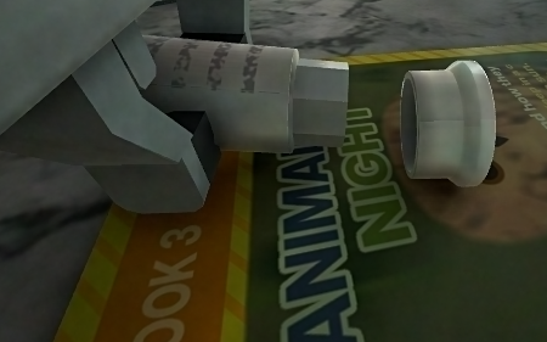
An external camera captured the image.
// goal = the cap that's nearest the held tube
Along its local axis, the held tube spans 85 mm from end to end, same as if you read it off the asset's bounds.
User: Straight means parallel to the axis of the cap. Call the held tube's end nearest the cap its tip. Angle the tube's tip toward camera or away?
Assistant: toward
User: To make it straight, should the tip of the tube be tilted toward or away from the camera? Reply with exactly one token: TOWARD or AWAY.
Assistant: TOWARD
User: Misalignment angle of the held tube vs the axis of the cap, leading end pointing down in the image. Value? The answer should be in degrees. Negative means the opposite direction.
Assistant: 5
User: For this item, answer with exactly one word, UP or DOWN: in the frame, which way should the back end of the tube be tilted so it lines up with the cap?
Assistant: DOWN
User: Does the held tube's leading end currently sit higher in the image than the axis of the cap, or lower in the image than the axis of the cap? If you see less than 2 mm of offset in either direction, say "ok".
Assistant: Higher
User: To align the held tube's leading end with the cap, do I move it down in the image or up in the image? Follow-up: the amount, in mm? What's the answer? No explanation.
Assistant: 6 mm down
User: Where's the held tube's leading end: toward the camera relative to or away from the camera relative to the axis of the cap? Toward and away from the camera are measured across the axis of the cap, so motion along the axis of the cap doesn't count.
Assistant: Away
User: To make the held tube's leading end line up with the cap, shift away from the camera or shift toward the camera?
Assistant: Toward
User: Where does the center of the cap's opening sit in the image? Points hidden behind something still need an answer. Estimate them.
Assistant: x=407, y=125
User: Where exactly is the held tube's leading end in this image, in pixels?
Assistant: x=345, y=105
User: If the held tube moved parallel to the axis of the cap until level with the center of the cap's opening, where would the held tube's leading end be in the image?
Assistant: x=404, y=103
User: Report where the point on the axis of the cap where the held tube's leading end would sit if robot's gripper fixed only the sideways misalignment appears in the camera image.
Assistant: x=345, y=126
